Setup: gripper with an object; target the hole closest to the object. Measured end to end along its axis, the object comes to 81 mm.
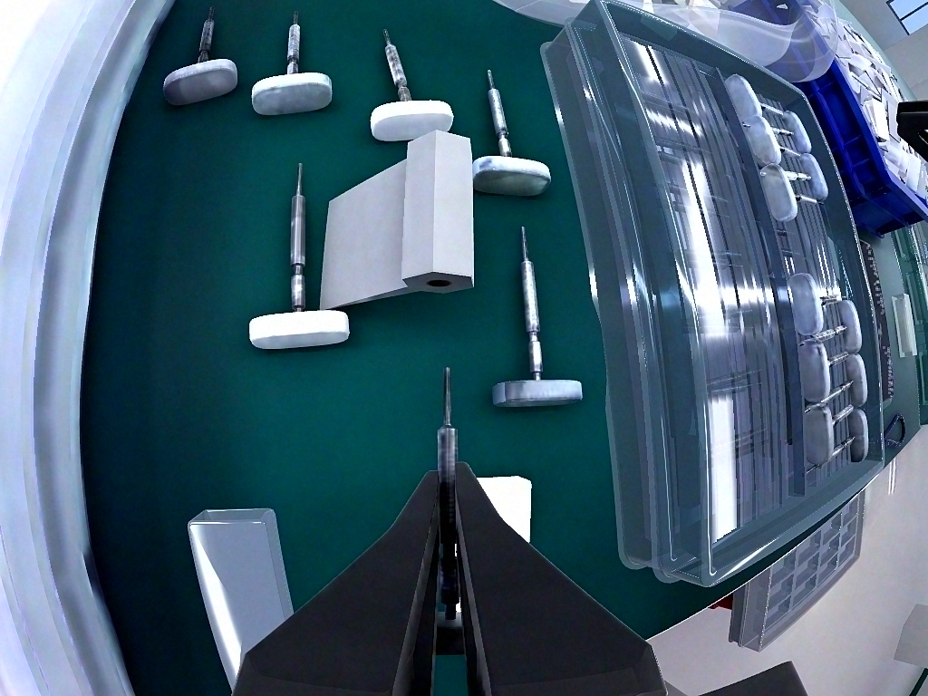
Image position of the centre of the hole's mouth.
(438, 283)
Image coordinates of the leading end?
(447, 367)
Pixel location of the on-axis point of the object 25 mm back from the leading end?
(447, 450)
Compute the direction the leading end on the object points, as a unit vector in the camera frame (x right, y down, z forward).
[-0.02, -0.92, 0.39]
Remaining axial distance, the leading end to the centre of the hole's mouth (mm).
25 mm
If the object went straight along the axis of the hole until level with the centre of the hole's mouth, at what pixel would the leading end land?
(447, 286)
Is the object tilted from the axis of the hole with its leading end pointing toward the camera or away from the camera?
Away
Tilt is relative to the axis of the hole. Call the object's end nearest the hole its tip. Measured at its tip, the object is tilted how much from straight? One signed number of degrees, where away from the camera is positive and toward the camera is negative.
+15°
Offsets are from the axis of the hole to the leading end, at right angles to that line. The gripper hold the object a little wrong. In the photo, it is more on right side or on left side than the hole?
Right side
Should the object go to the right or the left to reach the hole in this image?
The left
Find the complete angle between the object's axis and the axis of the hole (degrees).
15
